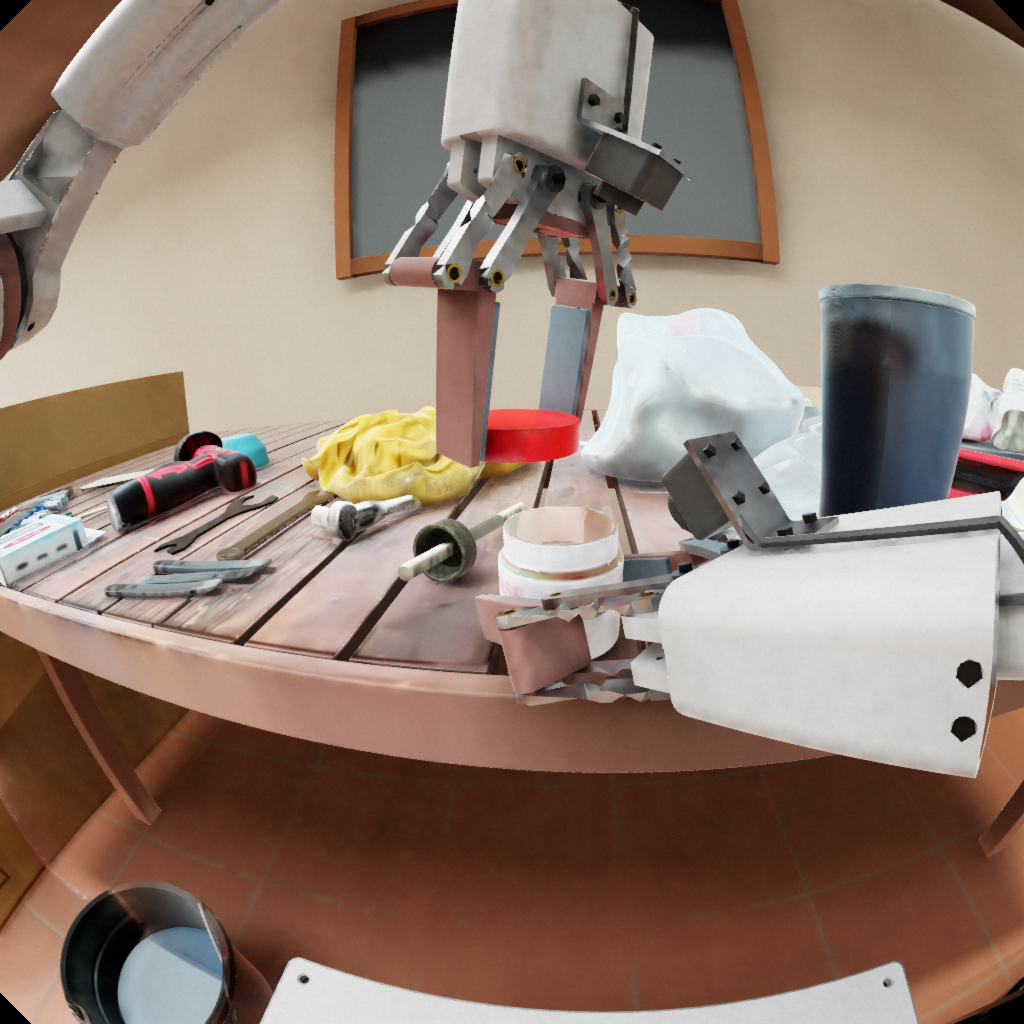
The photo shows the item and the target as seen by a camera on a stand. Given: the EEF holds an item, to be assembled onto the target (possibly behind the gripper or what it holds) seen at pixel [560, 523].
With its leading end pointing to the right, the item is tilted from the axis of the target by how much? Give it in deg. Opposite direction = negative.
-2
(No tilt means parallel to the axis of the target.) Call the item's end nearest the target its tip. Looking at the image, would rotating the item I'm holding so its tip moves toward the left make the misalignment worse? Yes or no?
Yes
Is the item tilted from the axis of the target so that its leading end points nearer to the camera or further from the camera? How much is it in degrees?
Further, 2°
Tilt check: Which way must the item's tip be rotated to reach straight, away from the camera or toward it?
The tip must be rotated 2° toward the camera.
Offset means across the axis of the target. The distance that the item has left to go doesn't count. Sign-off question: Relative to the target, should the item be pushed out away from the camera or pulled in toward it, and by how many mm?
In toward the camera, 2.8 mm
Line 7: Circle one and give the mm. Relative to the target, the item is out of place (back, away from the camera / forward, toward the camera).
Back, away from the camera, 2.8 mm
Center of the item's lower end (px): [514, 446]
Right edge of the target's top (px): [617, 521]
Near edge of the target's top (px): [563, 545]
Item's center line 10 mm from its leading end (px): [514, 423]
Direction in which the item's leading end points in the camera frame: [0.01, 0.94, 0.35]
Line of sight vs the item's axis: 77°
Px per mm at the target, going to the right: 2.3
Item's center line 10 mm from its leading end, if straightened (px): [513, 423]
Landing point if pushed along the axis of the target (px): [517, 522]
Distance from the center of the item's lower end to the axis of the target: 19.3 mm
